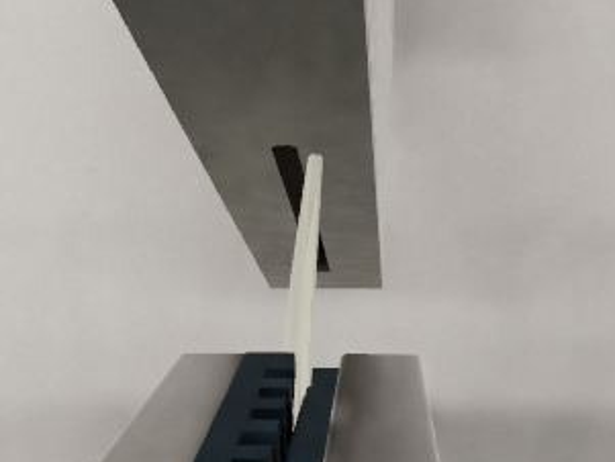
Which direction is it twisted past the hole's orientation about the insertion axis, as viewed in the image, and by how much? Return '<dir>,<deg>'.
clockwise,8.8
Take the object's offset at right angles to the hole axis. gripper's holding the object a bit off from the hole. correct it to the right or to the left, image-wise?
to the right
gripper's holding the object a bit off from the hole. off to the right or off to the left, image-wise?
to the left
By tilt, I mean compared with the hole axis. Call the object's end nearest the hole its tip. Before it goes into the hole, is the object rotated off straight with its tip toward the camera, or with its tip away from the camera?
It's rotated with its tip away from the camera.
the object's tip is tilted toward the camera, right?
no
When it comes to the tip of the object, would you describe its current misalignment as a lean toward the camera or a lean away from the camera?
Away
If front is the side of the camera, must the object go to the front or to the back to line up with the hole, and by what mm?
To the back, 4 mm.
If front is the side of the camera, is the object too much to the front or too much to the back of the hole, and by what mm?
Too much to the front, 4 mm.
